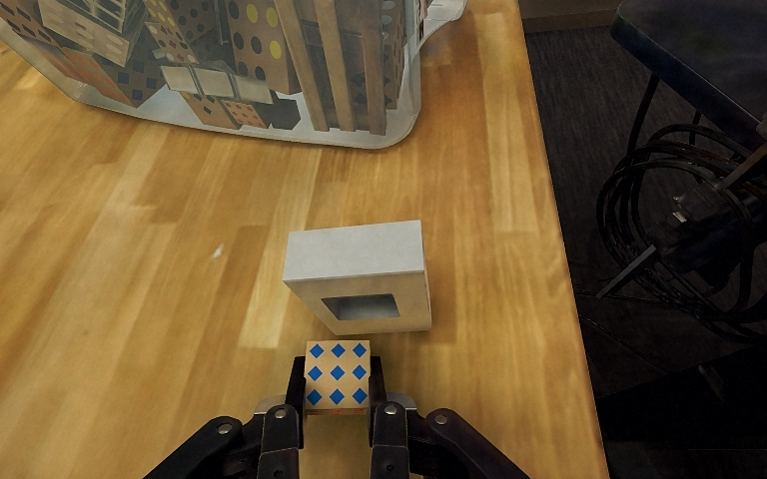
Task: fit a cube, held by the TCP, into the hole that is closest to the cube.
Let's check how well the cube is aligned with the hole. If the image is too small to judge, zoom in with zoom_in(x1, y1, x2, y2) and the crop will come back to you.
zoom_in(220, 240, 440, 460)
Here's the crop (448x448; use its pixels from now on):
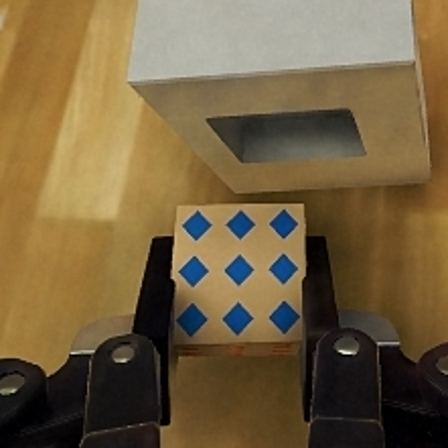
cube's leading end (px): [242, 216]
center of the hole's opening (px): [291, 138]
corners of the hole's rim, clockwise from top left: [202, 118], [350, 107], [367, 156], [241, 163]
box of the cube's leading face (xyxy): [177, 199, 305, 230]
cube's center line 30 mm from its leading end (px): [235, 348]
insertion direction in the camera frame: [-0.01, -0.86, 0.51]
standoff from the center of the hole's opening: 14.8 mm
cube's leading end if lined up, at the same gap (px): [289, 199]
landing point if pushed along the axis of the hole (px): [245, 158]
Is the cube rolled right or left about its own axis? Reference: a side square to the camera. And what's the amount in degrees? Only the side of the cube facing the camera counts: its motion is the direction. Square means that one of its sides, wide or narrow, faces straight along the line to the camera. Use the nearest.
left, 1°
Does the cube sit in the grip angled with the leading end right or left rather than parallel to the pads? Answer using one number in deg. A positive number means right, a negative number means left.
2
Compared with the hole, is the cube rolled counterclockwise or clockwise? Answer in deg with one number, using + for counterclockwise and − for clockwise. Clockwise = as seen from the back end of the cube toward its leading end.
-14
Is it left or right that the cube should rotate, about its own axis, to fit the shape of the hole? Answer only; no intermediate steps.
left
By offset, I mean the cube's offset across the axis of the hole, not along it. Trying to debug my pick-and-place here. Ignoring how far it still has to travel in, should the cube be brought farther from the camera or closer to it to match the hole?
Closer
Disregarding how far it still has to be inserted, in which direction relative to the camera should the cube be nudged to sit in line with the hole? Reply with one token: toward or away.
toward
